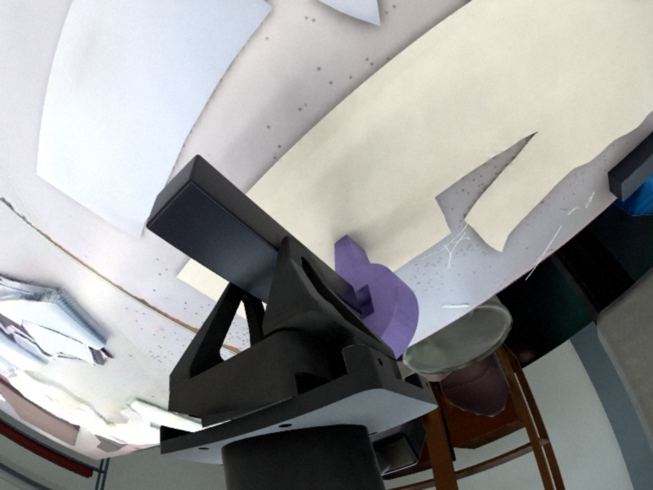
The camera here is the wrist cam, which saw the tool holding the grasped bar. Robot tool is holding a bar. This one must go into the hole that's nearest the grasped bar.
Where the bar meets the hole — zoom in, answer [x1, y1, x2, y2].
[170, 150, 410, 390]
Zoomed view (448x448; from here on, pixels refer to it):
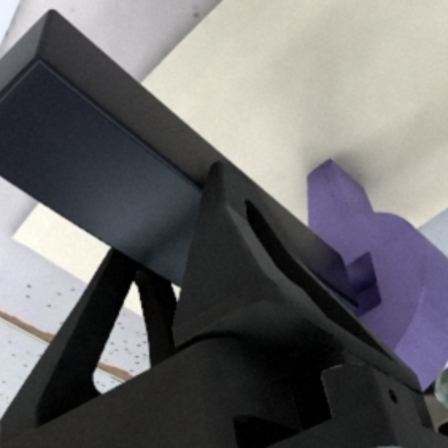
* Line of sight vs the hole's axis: 50.3 degrees

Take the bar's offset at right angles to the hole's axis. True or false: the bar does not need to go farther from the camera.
True

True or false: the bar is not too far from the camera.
False

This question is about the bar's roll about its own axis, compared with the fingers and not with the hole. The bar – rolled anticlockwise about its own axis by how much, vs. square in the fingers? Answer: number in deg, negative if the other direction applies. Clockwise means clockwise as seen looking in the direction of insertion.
0.0
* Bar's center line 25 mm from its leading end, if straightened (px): [270, 272]
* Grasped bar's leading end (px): [315, 301]

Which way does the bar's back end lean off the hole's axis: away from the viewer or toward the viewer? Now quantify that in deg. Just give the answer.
12.5 degrees toward
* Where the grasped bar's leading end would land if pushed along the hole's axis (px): [325, 308]
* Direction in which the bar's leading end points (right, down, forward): [0.56, 0.51, 0.65]

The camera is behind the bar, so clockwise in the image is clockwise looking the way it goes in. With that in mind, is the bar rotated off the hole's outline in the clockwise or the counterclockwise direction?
It's rotated off in the counterclockwise direction.

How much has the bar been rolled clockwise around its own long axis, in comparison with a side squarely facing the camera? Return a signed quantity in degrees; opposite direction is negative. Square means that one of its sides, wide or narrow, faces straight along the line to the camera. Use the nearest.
32.0
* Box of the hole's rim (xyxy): [303, 249, 382, 347]
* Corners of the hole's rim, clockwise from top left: [303, 293], [369, 249], [382, 303], [309, 347]
